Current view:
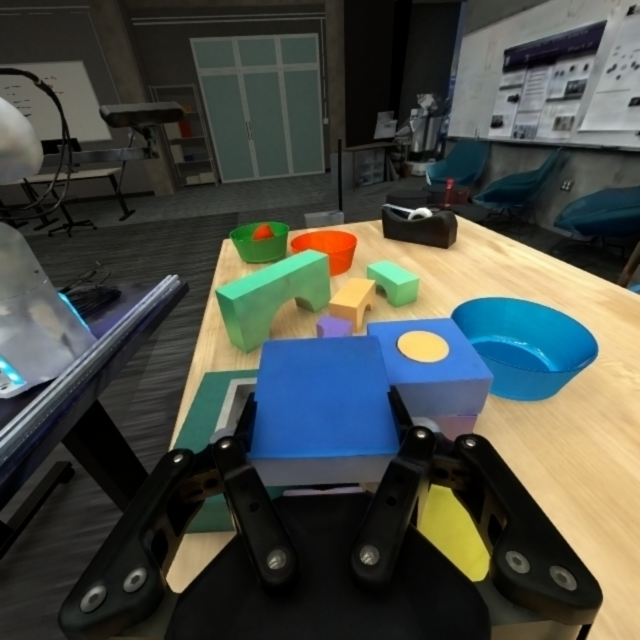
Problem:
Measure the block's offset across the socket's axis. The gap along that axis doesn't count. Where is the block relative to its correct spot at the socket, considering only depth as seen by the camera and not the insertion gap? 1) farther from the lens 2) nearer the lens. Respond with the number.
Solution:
2
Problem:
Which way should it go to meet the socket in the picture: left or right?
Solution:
Left
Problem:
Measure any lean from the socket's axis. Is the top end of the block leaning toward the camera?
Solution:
Yes
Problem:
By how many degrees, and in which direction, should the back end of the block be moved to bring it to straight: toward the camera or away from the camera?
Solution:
9°, away from the camera
